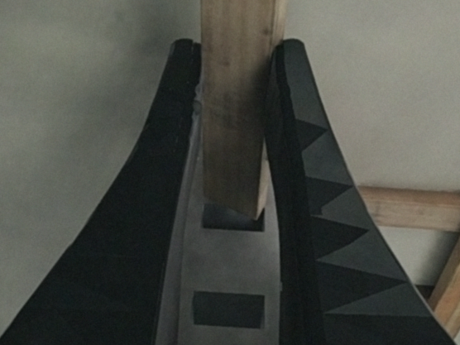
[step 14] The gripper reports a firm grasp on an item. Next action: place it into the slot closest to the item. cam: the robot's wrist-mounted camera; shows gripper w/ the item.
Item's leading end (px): x=234, y=199
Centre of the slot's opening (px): x=233, y=217
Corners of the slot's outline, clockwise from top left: x=203, y=203, x=264, y=207, x=264, y=232, x=200, y=228
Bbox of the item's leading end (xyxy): [202, 179, 266, 221]

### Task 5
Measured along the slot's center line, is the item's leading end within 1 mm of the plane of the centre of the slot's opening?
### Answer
No
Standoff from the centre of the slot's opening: 0.006 m
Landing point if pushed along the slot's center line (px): x=233, y=213

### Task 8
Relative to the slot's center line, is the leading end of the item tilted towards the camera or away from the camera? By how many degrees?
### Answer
1 deg away

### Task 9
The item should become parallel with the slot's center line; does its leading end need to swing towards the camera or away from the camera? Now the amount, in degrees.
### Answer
1 deg towards

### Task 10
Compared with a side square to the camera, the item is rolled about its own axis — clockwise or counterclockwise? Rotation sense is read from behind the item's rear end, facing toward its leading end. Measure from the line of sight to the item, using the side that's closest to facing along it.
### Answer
Clockwise

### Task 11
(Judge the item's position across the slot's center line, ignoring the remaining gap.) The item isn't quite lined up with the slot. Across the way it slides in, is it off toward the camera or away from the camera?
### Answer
away

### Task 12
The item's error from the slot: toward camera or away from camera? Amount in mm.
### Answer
Away from camera, 2 mm.

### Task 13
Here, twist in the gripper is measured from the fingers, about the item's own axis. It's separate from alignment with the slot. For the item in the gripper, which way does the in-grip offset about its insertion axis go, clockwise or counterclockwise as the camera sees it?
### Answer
clockwise

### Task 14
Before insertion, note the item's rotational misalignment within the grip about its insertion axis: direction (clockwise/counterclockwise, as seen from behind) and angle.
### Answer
Clockwise, 25°

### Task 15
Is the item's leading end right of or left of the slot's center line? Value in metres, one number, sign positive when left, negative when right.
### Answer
0.000

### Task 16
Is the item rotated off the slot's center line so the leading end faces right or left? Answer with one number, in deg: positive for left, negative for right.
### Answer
-1

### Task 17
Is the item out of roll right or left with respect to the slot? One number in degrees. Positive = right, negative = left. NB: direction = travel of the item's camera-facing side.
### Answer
-23

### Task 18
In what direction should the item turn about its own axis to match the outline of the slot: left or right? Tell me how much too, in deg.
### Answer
23 deg right
